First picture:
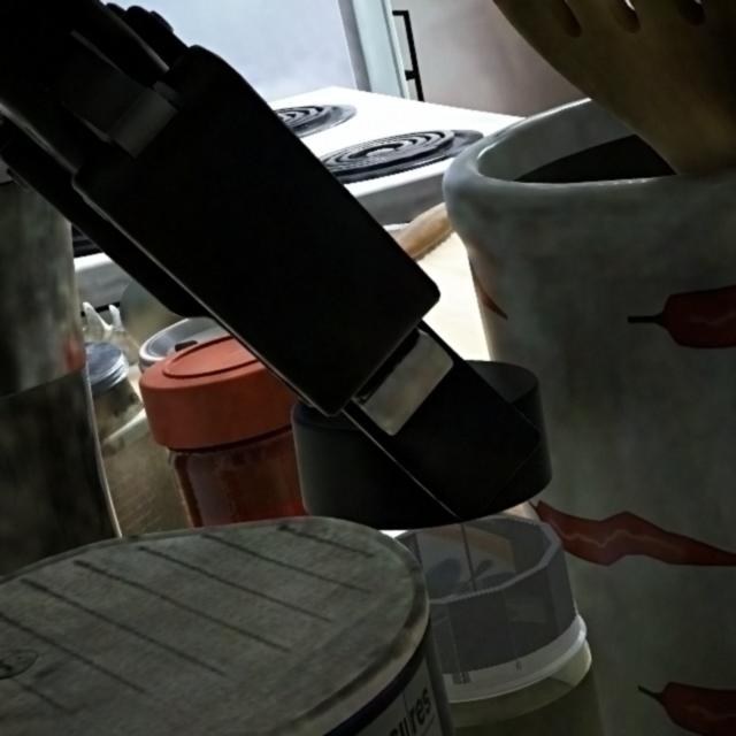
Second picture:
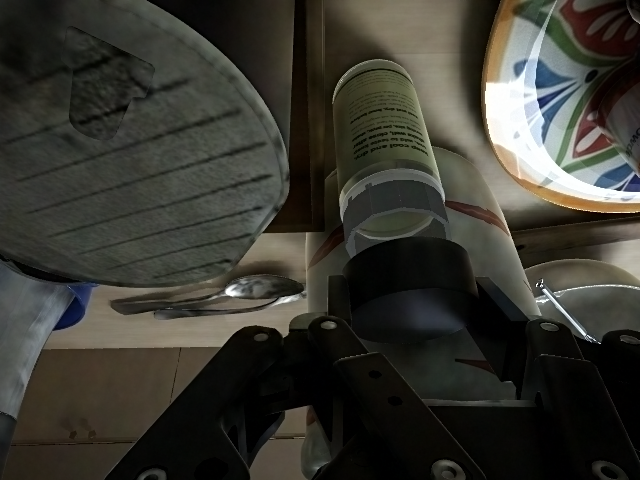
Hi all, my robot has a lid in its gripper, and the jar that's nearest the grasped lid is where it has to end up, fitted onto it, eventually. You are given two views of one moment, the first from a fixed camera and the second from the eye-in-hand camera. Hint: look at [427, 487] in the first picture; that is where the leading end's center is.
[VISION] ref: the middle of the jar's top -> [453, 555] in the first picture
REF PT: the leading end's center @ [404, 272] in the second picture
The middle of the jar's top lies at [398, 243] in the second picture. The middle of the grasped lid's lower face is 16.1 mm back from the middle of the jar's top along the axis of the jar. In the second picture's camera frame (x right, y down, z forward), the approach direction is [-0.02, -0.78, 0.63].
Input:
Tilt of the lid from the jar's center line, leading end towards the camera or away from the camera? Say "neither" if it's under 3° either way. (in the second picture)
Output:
towards

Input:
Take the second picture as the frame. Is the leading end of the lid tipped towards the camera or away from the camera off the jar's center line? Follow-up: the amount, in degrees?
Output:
towards, 4°

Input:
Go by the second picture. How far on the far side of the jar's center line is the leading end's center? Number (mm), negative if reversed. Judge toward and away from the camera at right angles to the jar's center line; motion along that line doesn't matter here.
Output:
-2.5

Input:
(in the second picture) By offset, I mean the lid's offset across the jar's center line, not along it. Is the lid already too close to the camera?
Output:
Yes
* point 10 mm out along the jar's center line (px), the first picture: [444, 510]
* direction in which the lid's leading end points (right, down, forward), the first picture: [0.15, 0.96, 0.24]
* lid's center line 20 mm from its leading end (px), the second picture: [412, 320]
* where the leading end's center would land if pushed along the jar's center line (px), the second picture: [398, 240]
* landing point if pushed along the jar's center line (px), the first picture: [443, 560]

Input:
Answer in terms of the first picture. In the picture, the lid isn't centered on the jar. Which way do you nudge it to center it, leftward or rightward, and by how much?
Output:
Rightward, 2.3 mm
